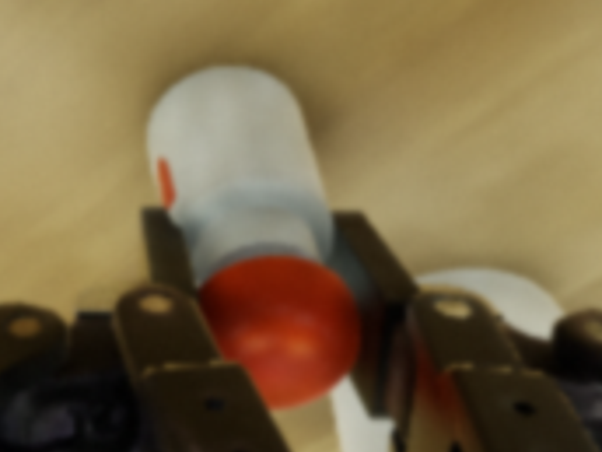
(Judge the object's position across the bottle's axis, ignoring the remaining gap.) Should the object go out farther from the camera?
No

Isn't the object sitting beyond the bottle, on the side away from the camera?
Yes

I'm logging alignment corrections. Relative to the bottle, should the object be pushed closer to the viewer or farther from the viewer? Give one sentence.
It should be pushed closer to the viewer.
